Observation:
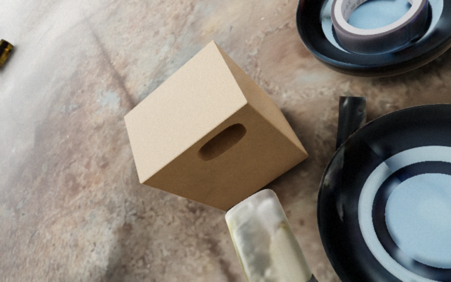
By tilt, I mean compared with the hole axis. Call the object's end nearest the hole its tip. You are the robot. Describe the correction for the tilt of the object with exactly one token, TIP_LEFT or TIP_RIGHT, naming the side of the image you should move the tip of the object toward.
TIP_LEFT
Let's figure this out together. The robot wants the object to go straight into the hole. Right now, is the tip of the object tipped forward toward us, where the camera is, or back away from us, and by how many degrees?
Back away from us, 6 degrees.
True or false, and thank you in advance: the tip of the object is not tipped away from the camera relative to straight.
False
